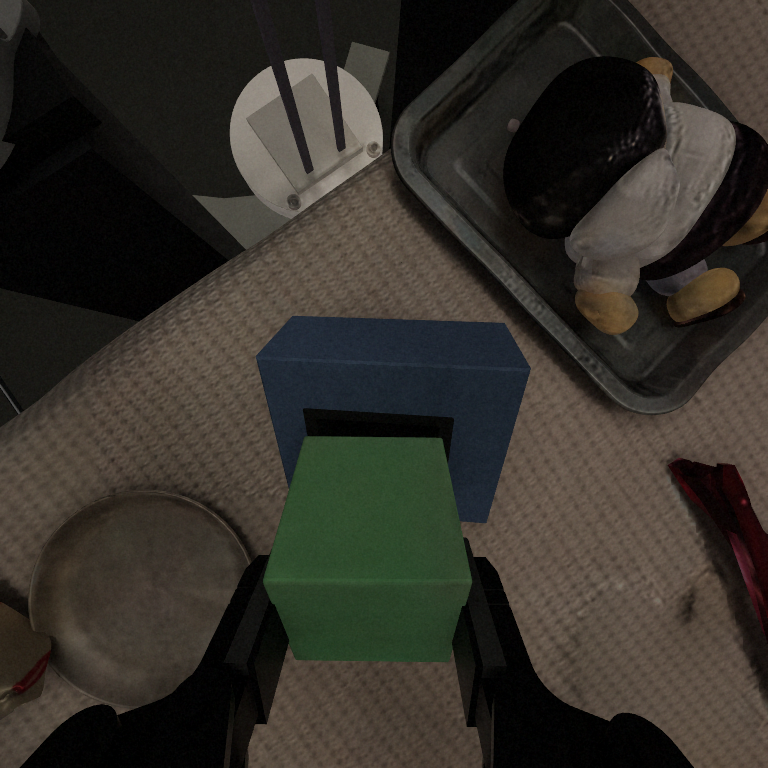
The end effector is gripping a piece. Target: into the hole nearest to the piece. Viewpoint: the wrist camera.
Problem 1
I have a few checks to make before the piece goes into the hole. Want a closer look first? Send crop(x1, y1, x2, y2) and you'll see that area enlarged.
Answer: crop(220, 370, 590, 740)
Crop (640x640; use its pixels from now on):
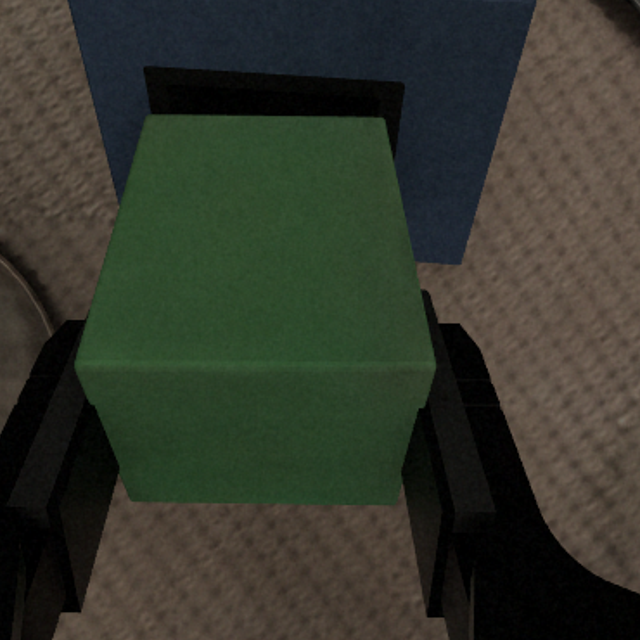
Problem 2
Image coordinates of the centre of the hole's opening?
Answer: (273, 166)
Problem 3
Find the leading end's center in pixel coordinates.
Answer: (268, 193)
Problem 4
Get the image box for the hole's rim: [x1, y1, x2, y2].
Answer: [166, 84, 381, 235]
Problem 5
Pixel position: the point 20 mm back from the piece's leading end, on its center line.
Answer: (264, 273)
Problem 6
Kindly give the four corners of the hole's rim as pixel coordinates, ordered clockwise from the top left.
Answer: (166, 84), (381, 97), (364, 235), (187, 221)
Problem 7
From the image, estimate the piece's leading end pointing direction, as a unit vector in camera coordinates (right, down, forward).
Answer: [0.02, -0.55, 0.84]
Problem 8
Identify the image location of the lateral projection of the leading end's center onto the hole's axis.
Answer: (266, 213)
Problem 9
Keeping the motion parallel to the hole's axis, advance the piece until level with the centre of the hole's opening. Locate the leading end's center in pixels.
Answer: (275, 146)
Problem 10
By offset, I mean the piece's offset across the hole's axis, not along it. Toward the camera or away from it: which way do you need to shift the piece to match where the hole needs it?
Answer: Away
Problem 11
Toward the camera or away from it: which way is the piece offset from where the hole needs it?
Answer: Toward
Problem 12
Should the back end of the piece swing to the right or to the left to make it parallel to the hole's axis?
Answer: left
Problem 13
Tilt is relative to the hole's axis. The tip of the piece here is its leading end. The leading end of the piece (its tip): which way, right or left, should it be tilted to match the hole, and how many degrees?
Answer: Right, 4.4°
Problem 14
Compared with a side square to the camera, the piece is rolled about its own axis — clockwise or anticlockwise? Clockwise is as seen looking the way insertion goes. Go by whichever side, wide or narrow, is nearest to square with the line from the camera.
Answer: anticlockwise
